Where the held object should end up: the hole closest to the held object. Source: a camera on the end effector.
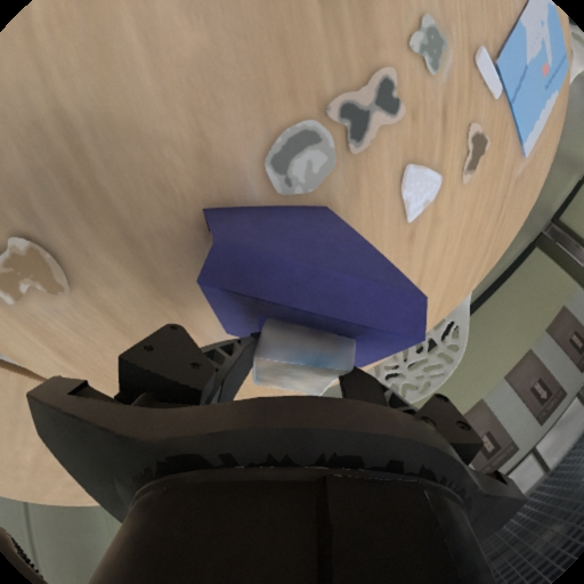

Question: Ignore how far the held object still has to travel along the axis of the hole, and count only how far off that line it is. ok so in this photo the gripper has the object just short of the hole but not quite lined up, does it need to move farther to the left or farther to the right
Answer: farther to the left
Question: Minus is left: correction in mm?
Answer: -3.9 mm
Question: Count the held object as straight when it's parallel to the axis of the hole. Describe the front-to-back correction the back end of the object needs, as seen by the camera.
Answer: Leaning away from the camera
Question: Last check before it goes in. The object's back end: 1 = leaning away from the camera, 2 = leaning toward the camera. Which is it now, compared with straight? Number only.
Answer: 2
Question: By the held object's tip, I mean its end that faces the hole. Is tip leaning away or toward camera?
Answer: away
